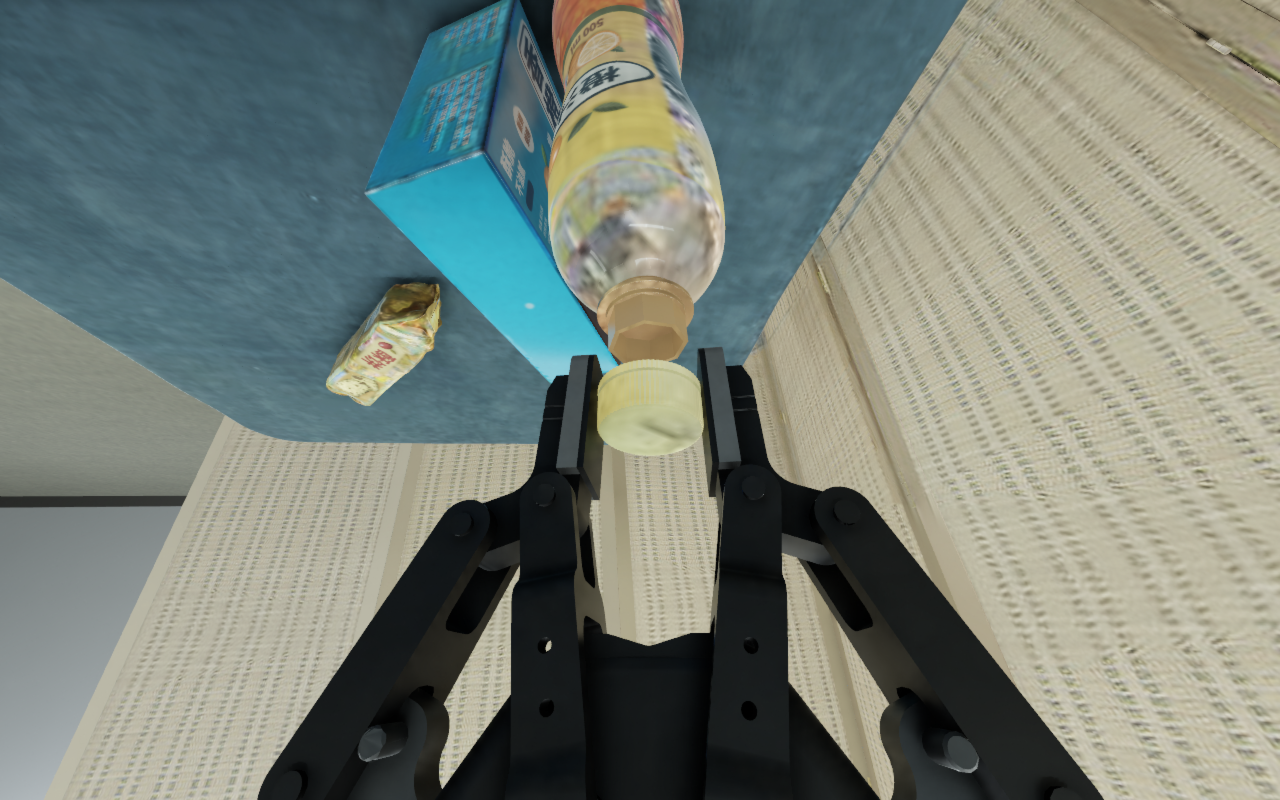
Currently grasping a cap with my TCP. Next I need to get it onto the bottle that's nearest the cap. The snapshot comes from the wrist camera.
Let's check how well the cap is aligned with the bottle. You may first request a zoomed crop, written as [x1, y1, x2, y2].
[520, 280, 730, 490]
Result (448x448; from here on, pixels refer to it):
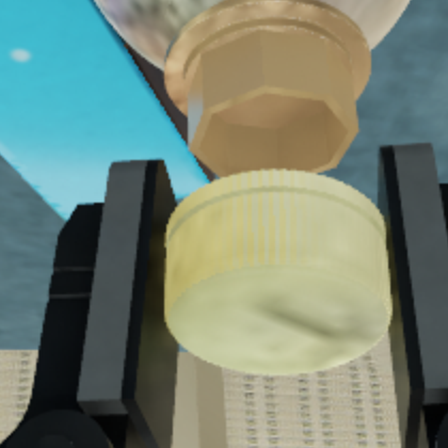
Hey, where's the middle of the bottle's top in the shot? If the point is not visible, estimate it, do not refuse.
[273, 140]
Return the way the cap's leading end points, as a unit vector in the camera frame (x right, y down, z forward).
[0.01, -0.83, 0.56]
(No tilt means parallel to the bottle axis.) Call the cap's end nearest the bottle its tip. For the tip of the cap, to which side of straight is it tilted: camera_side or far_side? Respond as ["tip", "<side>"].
["tip", "far_side"]
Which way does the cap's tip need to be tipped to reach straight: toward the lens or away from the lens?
Toward the lens, by 6°.
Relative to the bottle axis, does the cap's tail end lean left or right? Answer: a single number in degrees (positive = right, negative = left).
-3
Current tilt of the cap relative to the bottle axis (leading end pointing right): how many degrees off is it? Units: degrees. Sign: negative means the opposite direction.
3
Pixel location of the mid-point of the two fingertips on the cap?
[275, 227]
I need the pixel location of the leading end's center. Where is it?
[276, 238]
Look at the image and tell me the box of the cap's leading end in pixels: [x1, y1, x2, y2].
[167, 168, 386, 296]
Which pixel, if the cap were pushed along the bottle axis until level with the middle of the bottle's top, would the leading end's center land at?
[269, 142]
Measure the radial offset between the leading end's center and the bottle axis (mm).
1 mm
